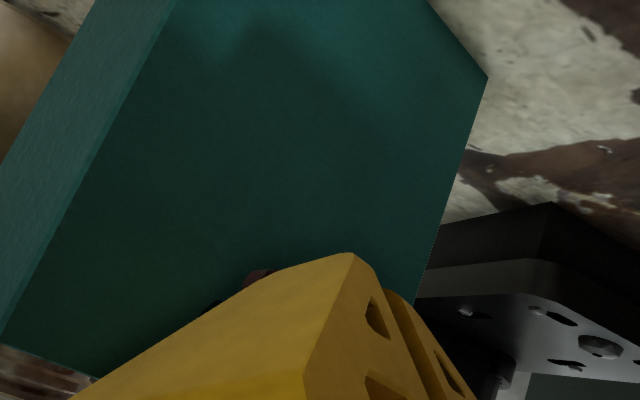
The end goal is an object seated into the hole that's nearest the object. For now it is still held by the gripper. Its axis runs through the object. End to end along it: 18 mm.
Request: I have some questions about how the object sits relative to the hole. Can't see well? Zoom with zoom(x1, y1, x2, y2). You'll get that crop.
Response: zoom(110, 150, 360, 400)
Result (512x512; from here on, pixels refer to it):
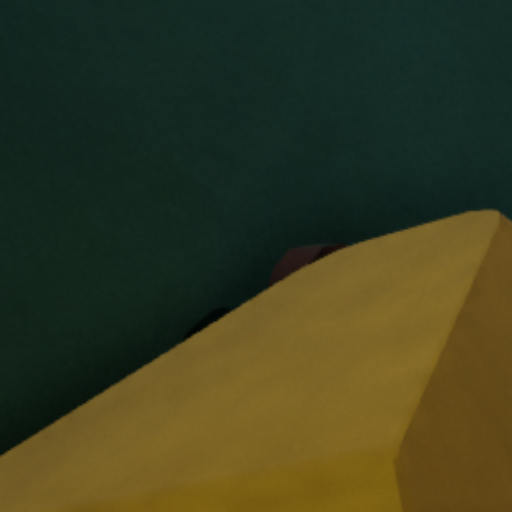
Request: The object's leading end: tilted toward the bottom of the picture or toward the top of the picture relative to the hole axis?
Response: Down
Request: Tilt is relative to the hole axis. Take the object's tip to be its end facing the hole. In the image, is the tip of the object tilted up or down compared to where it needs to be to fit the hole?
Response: down
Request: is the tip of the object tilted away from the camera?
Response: no
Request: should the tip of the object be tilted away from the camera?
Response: yes
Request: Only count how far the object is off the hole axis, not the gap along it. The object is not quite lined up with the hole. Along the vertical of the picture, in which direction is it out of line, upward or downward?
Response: Upward
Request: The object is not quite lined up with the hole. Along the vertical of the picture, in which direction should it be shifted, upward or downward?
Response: Downward
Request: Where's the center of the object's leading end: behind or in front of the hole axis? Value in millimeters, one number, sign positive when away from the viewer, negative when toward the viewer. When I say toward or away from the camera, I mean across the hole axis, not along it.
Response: 0.4
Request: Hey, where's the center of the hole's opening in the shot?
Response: (229, 375)
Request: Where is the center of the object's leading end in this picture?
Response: (306, 305)
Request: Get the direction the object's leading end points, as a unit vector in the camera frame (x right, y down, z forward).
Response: [-0.80, 0.11, 0.59]
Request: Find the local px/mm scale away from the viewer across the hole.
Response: 11.1
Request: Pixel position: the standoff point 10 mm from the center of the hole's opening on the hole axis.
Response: (319, 400)
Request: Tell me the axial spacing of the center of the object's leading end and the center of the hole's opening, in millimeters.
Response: 5.9 mm
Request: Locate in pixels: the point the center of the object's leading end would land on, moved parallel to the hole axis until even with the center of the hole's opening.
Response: (254, 295)
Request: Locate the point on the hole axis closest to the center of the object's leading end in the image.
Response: (280, 389)
